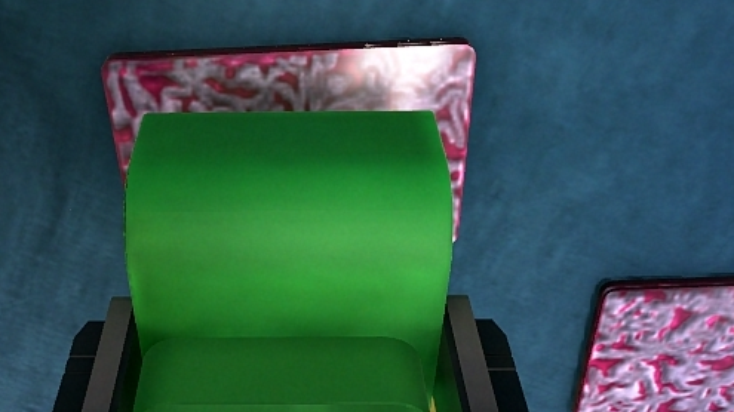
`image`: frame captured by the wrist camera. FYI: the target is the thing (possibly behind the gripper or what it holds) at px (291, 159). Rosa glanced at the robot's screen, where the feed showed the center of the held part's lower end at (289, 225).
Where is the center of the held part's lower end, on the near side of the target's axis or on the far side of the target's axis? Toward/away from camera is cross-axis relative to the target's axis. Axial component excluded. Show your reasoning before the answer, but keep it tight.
Leading end at (289, 225), target at (291, 159)
Gap along the axis ≈ 19.3 mm
Pushed straight on, it lands at (288, 181)
Its miss has a component of 22.4 px to the far side
Scale that way ≈ 3.32 px/mm
Offset = 22.4 / 3.32 = 6.7 mm
Final answer: Far side
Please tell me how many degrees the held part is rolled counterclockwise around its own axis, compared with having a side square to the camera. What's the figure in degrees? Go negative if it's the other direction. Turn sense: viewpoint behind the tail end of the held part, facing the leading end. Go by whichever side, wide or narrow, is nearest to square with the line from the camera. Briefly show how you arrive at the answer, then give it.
Across its leading end, its midline runs from (157, 225) to (421, 224)
Square to the camera, that would run from (157, 224) to (421, 225)
So it's rolled about 1° counterclockwise
Final answer: 1
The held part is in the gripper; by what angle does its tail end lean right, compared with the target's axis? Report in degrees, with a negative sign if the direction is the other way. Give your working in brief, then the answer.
Leading end at (289, 225)
50 mm back along its center line: (288, 378)
If it were straight, that would be at (290, 375)
The difference has a component of 1.8 px left
At about 5.2 px/mm, that's 1.8 / 5.2 = 0.3 mm
Its tail end leans asin(0.3 / 50) = 0° that way
Final answer: 0
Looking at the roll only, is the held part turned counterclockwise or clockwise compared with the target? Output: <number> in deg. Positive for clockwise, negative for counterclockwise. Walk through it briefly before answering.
Across its leading end, its midline runs from (157, 225) to (421, 224)
Matched to the target, that would run from (158, 228) to (422, 221)
So it's rolled about 2° clockwise
Final answer: 2
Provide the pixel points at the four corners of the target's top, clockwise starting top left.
(97, 58), (478, 42), (457, 246), (135, 256)
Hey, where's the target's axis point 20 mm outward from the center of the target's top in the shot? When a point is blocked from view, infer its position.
(292, 203)
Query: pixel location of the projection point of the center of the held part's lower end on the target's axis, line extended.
(292, 201)
